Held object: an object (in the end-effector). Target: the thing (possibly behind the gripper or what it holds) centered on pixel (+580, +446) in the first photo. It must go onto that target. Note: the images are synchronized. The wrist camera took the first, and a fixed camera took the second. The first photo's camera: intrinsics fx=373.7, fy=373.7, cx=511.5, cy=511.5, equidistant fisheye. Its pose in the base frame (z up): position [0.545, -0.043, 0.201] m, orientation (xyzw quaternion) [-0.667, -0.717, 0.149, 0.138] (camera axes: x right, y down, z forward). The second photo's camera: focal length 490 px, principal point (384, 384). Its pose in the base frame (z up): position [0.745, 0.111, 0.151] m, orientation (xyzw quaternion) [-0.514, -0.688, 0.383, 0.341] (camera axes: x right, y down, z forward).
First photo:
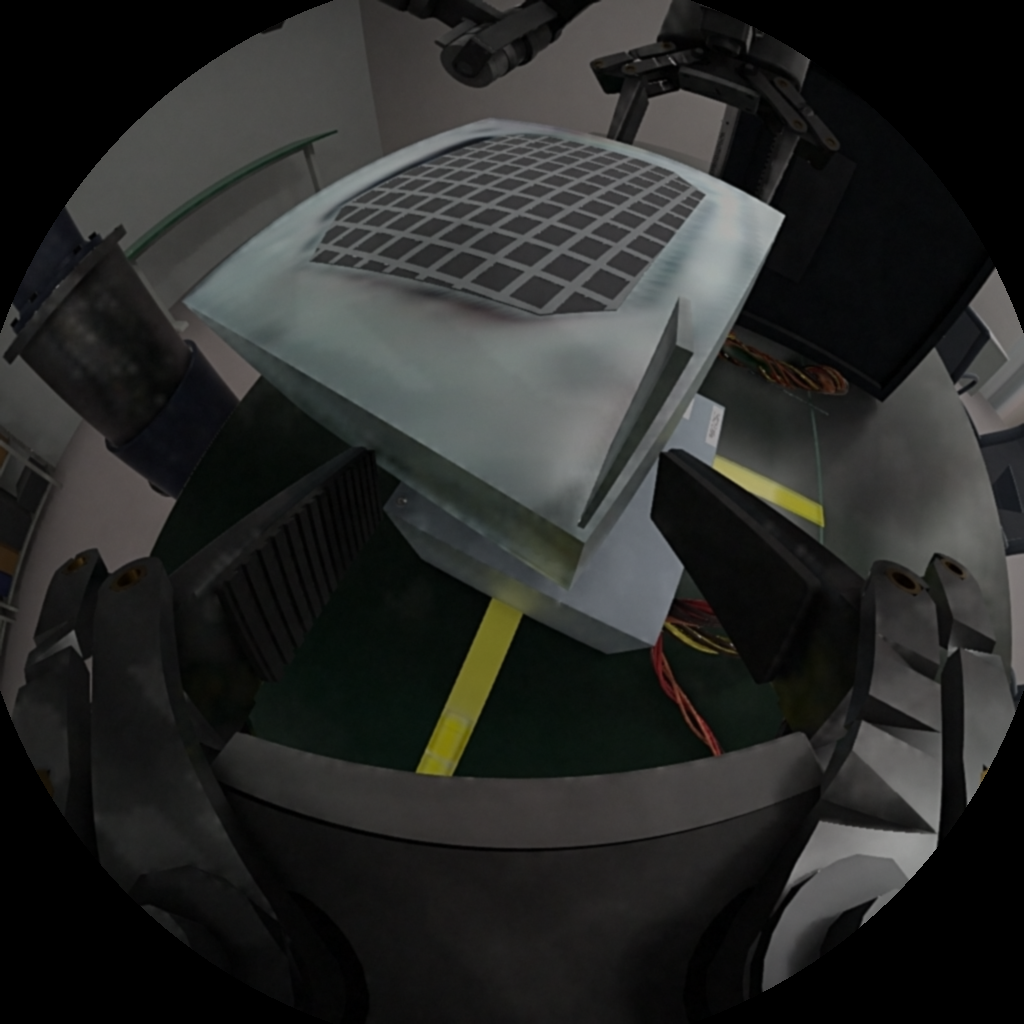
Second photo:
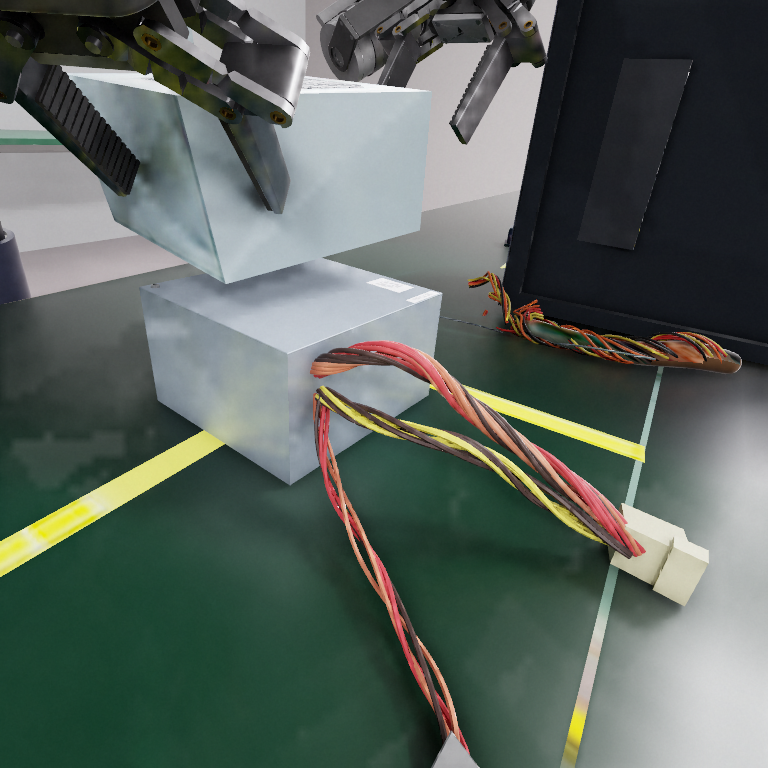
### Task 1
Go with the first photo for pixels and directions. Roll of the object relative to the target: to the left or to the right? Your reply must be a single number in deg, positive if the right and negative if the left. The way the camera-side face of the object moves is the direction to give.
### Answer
-6
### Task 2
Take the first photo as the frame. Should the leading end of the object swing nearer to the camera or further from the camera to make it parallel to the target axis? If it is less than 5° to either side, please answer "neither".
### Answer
nearer
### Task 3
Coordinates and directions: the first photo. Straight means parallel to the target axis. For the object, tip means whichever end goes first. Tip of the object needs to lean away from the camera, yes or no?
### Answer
No
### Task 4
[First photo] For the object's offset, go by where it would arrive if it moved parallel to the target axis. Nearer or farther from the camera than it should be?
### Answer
farther
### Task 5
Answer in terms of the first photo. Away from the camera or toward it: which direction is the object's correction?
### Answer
Toward the camera.
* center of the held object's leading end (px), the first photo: (522, 360)
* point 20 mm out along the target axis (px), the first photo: (587, 422)
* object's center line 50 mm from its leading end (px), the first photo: (523, 274)
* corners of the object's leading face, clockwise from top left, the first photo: (305, 413), (492, 241), (713, 341), (573, 597)
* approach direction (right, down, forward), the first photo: [0.00, 0.40, 0.92]
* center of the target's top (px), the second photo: (299, 289)
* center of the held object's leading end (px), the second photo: (269, 225)
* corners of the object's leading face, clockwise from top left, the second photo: (112, 219), (294, 188), (419, 230), (226, 286)
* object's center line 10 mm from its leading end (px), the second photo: (267, 210)
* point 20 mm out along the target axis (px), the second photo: (298, 260)
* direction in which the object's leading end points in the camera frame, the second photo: [-0.05, 0.82, 0.57]
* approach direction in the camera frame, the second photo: [-0.08, 0.88, 0.47]
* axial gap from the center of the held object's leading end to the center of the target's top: 35.8 mm
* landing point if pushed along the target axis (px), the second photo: (270, 275)
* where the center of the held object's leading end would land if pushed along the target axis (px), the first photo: (521, 408)
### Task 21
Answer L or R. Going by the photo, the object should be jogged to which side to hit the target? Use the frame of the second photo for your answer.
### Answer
R
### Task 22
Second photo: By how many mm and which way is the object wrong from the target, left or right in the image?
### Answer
19.6 mm left
